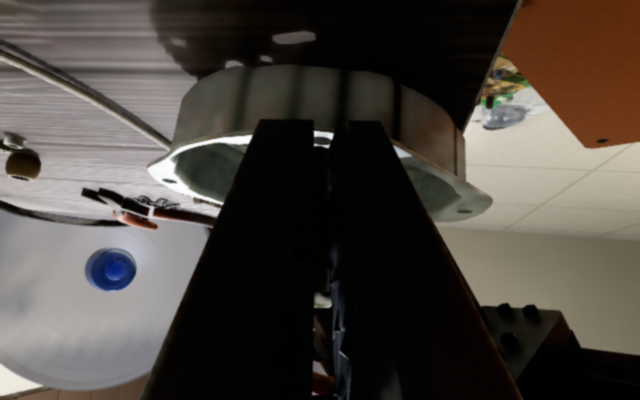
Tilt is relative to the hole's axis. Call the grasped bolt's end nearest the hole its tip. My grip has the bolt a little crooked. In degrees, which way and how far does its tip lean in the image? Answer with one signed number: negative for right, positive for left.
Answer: 5°

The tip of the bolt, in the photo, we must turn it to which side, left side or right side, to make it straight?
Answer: right

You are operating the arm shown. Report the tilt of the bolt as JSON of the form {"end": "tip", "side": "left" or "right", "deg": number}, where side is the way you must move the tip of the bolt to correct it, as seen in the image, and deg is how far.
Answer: {"end": "tip", "side": "right", "deg": 5}

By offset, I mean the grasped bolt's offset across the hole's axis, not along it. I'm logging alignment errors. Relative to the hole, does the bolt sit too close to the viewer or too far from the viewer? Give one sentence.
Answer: It sits too close to the viewer.

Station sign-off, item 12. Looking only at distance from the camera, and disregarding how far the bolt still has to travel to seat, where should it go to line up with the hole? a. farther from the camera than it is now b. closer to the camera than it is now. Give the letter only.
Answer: a

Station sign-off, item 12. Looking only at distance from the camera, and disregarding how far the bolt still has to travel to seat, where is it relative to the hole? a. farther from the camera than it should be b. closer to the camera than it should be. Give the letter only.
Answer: b
